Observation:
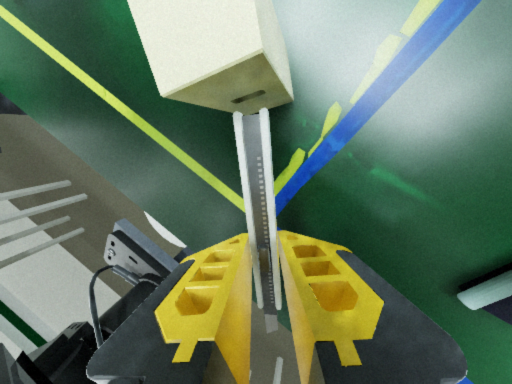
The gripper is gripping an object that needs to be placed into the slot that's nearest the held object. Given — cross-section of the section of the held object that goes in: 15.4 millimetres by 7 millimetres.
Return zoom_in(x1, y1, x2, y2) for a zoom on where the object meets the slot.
zoom_in(170, 20, 340, 190)
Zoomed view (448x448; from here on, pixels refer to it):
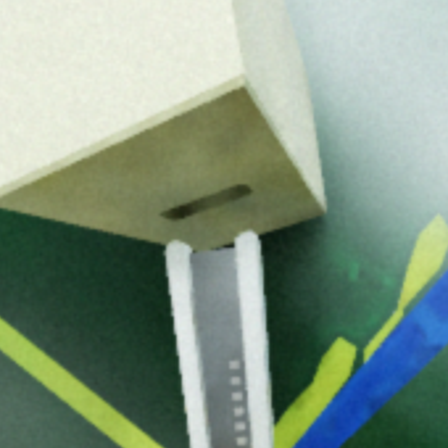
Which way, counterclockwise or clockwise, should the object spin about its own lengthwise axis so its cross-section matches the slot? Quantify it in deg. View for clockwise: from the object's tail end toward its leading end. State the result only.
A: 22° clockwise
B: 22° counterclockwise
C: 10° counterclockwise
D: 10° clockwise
C
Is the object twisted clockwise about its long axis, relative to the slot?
Yes
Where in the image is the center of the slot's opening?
[206, 203]
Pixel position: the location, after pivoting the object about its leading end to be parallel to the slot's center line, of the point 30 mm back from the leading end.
[249, 412]
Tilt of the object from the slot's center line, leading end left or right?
Right
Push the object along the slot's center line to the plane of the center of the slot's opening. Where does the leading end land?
[203, 195]
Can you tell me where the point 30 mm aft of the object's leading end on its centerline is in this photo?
[230, 414]
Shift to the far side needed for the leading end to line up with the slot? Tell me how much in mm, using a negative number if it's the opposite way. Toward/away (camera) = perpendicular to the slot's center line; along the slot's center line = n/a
5
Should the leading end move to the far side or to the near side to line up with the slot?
Far side
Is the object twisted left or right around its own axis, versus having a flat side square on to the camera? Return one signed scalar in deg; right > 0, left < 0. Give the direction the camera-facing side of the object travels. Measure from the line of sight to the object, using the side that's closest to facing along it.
-9
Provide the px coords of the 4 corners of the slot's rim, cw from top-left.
[155, 214], [243, 182], [255, 192], [174, 221]
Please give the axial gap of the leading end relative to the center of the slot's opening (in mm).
6 mm
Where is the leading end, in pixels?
[212, 238]
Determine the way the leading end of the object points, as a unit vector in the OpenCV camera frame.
[-0.10, -0.95, -0.31]
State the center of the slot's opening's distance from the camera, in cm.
8.5 cm
